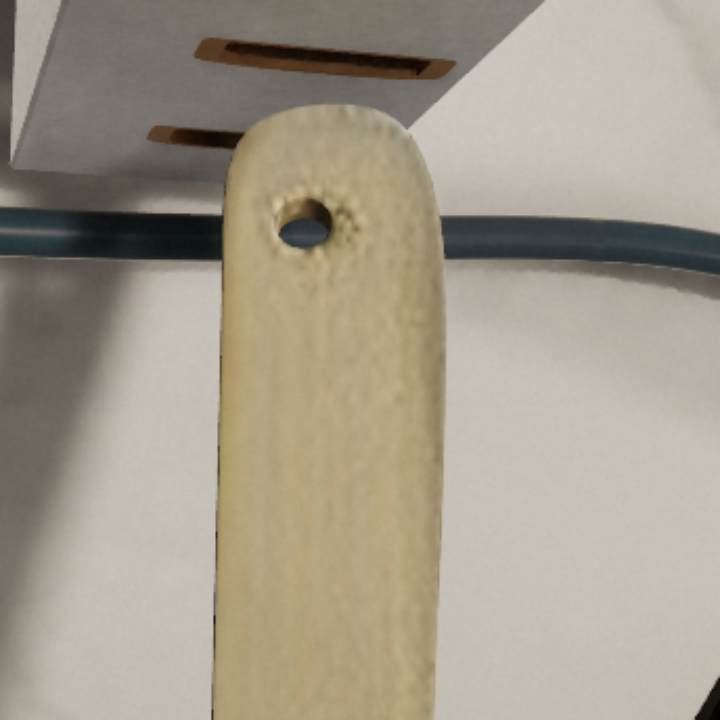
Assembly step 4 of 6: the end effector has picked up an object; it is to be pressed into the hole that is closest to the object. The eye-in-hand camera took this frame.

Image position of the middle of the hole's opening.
(324, 61)
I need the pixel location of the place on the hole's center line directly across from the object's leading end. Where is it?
(325, 118)
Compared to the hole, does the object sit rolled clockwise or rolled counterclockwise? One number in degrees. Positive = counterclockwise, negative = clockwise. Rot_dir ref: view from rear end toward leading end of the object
16.2
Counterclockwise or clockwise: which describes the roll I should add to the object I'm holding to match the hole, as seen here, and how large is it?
Clockwise, 16.2°.
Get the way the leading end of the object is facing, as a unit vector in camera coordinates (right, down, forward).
[0.01, -0.90, 0.44]
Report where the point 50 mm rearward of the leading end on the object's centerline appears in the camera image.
(332, 473)
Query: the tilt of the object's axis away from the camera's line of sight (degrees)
58.6°
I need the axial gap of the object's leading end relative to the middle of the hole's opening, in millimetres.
8.2 mm
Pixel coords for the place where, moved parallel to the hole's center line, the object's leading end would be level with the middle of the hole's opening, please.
(328, 54)
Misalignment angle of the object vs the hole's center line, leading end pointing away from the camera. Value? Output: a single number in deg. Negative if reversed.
12.0
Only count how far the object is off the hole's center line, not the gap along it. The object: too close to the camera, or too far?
Too close
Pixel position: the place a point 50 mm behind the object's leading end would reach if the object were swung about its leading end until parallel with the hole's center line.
(334, 490)
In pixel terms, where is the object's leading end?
(328, 112)
